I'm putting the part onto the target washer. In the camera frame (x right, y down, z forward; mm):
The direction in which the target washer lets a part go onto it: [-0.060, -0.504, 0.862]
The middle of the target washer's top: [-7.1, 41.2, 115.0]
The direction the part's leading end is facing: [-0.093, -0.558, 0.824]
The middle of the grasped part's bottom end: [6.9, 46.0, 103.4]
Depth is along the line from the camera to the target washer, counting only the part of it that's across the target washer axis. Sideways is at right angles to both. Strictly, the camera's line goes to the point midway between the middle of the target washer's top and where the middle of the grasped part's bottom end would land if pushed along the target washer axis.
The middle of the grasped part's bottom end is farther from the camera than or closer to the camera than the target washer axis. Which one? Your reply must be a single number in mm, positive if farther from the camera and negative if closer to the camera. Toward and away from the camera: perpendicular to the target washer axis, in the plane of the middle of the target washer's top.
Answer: -1.1

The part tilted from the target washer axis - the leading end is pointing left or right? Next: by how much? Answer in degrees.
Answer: Left, 1.7°

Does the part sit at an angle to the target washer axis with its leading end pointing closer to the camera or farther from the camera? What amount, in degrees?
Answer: Closer, 3.9°

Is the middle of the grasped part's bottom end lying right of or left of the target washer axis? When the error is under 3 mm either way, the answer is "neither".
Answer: Right
